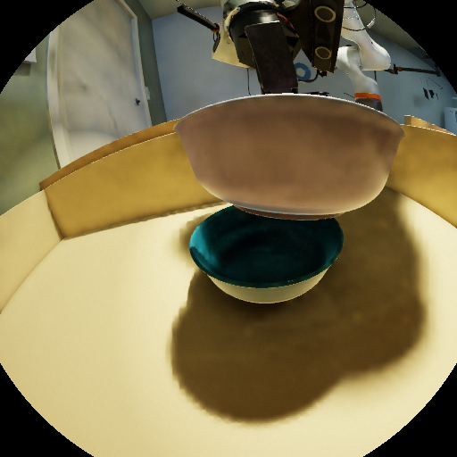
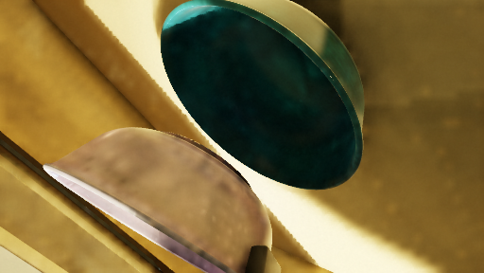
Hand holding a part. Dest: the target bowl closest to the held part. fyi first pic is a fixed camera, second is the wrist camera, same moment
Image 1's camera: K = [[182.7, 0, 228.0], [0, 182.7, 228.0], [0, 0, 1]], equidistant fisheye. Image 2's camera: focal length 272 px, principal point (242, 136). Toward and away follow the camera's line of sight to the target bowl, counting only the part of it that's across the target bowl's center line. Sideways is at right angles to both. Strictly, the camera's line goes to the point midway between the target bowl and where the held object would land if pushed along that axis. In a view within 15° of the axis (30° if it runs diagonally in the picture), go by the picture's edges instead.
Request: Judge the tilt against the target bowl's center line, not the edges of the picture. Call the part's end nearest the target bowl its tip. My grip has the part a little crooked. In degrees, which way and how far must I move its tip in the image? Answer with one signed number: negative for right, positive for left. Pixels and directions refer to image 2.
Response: -8°
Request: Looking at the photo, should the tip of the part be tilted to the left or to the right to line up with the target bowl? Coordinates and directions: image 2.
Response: To the right.
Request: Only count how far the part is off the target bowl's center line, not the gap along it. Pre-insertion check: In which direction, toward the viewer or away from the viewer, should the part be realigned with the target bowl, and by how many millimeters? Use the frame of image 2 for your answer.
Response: Toward the viewer, 27.3 mm
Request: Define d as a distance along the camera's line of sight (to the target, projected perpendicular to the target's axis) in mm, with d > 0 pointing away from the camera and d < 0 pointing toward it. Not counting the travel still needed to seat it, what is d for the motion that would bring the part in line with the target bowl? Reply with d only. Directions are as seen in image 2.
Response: -27.3
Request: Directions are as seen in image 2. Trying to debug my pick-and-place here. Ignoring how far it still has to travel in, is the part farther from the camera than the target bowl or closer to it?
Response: Farther
